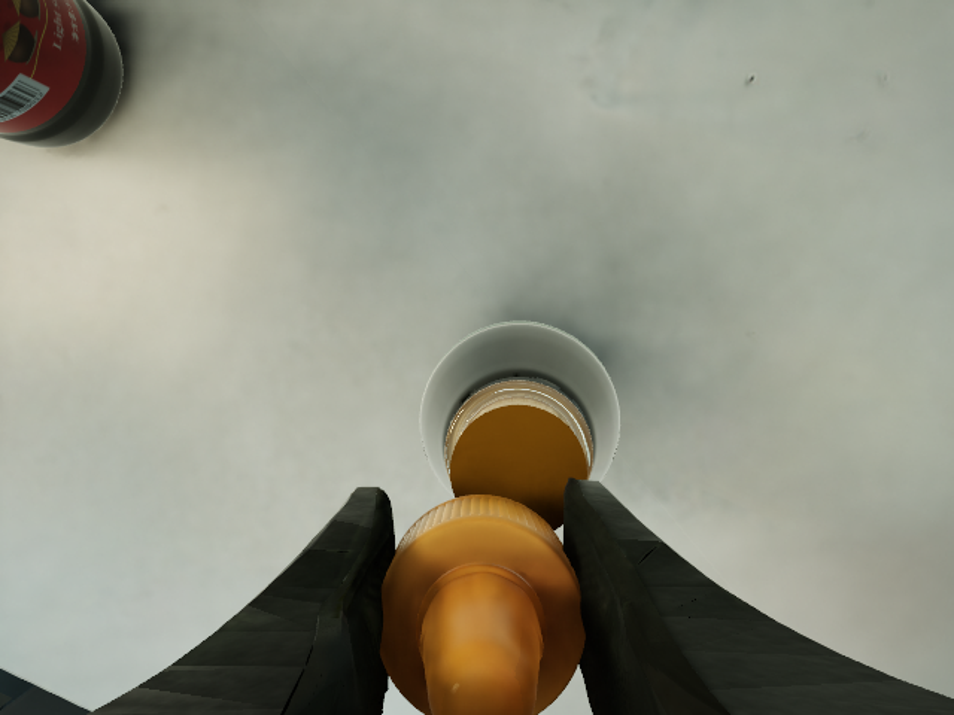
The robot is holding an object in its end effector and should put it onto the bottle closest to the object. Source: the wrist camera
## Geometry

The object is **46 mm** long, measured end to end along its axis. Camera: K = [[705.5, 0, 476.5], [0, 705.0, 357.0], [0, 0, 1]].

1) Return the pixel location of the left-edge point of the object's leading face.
(388,577)
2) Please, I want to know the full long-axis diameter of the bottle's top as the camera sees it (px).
139
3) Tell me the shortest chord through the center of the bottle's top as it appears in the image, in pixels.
134
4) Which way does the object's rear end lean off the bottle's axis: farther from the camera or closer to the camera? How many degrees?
5.9° closer
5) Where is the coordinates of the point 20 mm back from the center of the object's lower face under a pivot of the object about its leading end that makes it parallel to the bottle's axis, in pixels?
(472,640)
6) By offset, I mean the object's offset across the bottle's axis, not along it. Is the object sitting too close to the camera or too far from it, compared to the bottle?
Too far
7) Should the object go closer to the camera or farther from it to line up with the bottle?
Closer
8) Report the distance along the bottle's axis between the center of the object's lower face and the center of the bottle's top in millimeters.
Can't tell exactly from nearly end-on: roughly 11 to 25 mm. A side view would settle it.
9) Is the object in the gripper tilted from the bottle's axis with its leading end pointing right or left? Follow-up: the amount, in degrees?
3.0° left
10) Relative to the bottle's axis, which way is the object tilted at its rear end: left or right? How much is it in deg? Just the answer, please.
3.0° right
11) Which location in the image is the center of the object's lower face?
(480,587)
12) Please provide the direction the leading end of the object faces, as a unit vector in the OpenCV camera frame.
[0.00, 0.05, 1.00]
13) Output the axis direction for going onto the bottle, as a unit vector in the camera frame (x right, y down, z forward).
[0.06, -0.05, 1.00]
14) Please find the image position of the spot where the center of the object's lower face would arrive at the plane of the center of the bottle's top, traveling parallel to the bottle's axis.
(484,560)
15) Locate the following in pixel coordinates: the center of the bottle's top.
(518,472)
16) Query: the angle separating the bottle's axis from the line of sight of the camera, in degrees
11.9
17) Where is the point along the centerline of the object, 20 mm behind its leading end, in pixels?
(481,626)
